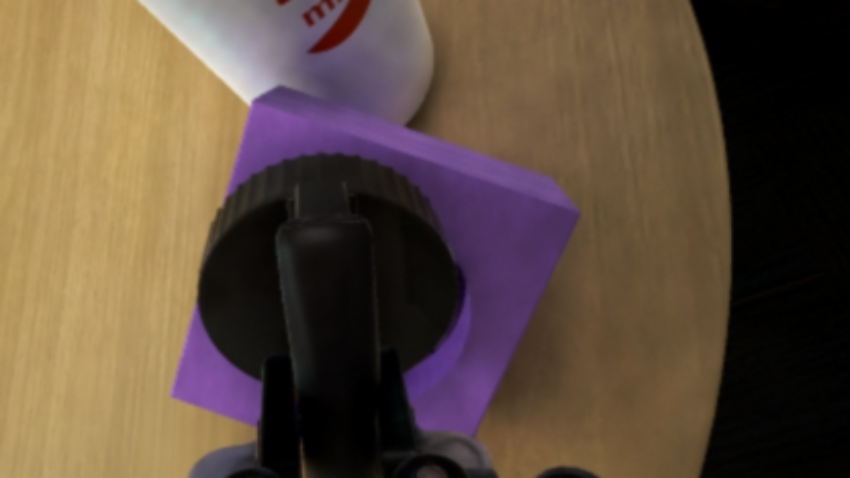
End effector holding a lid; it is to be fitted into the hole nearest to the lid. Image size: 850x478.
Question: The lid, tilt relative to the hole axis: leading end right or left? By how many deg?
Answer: Left, 12.2°
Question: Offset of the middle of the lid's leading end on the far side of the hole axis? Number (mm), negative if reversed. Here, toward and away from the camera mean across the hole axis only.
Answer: -19.6
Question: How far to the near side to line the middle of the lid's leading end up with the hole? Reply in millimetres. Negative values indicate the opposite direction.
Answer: -19.6
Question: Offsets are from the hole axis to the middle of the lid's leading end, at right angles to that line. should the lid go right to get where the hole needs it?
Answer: yes
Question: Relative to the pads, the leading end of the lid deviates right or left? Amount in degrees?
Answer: Right, 0.1°
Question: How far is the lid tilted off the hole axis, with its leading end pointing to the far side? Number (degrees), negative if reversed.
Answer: -11.9
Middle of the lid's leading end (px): (325, 258)
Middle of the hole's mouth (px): (356, 312)
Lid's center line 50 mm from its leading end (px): (334, 390)
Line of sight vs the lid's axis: 35.6°
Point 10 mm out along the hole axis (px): (354, 326)
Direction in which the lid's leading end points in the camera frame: [-0.04, -0.52, 0.85]
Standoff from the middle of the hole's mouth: 11.2 mm
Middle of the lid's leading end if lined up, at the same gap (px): (353, 328)
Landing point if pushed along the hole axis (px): (330, 244)
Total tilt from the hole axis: 17.0°
